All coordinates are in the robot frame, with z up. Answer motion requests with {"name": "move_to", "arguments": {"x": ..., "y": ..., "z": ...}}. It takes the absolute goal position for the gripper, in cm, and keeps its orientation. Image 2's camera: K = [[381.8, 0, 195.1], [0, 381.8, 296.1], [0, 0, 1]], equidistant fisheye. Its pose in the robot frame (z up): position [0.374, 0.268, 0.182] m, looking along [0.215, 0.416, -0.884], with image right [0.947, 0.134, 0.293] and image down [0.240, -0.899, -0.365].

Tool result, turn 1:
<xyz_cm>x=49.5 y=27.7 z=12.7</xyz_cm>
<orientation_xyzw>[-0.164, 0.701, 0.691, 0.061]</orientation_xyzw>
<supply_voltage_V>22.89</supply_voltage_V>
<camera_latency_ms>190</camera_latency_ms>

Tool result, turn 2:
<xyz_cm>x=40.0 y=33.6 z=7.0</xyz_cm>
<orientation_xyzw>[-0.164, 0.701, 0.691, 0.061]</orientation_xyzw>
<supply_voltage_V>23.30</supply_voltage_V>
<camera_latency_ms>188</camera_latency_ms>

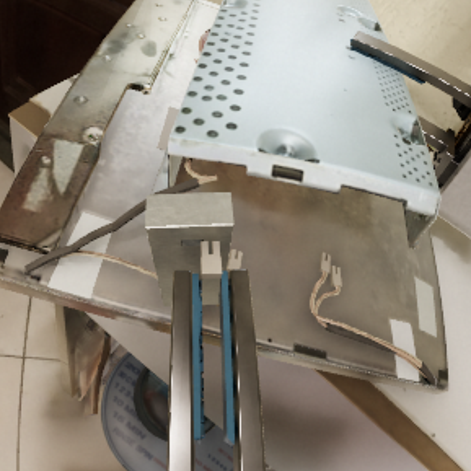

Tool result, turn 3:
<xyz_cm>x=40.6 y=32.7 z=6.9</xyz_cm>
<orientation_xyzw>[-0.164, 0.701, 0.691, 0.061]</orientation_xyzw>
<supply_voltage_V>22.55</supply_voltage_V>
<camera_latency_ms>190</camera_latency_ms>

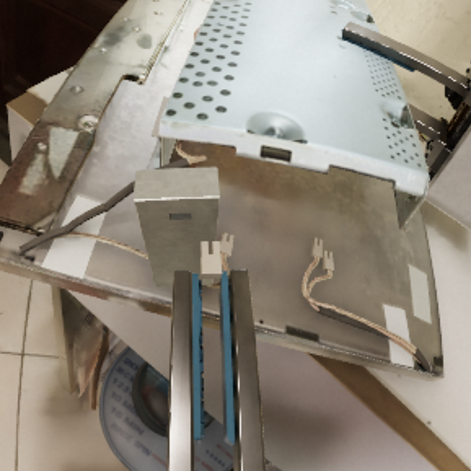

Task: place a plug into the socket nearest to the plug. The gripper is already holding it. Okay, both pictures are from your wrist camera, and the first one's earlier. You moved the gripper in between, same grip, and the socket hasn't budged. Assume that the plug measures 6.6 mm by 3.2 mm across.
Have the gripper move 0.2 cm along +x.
{"name": "move_to", "arguments": {"x": 40.8, "y": 32.7, "z": 6.9}}
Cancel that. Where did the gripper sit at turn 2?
x=40.0 y=33.6 z=7.0
